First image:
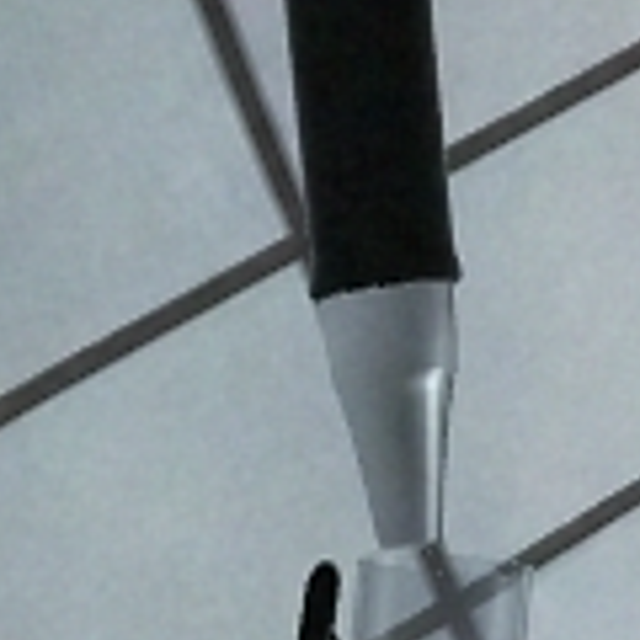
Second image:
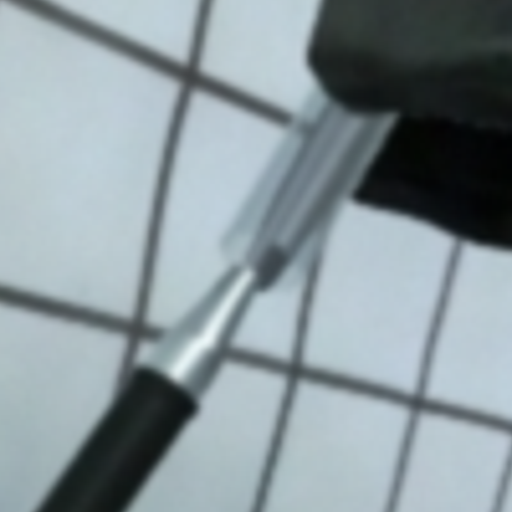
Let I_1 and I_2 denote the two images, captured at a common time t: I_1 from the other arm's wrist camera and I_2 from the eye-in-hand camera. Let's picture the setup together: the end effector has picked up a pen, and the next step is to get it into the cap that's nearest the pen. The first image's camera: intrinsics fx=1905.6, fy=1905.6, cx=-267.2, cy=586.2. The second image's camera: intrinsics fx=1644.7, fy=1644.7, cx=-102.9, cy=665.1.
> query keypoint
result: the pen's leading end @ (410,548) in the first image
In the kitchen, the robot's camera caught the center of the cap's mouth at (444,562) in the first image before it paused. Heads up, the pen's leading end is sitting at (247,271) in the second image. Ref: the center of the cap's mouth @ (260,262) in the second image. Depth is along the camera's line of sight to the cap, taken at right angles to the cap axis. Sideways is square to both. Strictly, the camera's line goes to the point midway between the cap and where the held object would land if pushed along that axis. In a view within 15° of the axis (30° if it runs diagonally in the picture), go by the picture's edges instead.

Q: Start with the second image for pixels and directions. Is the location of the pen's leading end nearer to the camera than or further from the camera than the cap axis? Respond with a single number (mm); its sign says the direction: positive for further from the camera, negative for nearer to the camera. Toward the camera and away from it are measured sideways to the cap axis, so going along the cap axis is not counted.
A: +2
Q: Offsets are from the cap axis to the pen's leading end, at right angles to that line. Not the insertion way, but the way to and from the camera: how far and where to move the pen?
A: 2 mm closer to the camera
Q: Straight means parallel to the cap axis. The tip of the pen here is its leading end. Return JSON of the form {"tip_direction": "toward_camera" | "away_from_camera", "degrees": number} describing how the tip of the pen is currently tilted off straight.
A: {"tip_direction": "toward_camera", "degrees": 11}
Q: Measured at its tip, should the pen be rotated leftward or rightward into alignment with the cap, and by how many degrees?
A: Leftward, 5°
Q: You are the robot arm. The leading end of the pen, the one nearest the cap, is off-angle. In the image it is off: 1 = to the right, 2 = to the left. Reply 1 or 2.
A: 1
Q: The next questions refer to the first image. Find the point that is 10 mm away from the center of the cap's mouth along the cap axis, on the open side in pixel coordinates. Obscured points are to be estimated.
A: (460,391)
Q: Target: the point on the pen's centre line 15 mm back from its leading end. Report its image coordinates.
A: (385,296)
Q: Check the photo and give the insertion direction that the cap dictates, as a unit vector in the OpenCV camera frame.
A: [-0.04, 0.99, 0.15]
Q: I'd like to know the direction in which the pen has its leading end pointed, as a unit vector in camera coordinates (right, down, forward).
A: [0.10, 1.00, 0.00]
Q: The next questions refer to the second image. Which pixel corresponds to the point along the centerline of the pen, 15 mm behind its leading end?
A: (168,385)
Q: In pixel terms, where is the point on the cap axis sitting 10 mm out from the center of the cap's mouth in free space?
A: (216,336)
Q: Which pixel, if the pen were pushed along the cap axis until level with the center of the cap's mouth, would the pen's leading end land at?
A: (250,267)
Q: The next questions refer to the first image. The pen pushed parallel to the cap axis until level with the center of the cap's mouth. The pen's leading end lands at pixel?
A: (409,558)
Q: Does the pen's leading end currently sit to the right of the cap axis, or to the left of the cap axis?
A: left
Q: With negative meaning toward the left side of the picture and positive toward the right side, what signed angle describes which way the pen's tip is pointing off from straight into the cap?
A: +10°
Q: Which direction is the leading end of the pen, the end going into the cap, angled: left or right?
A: right
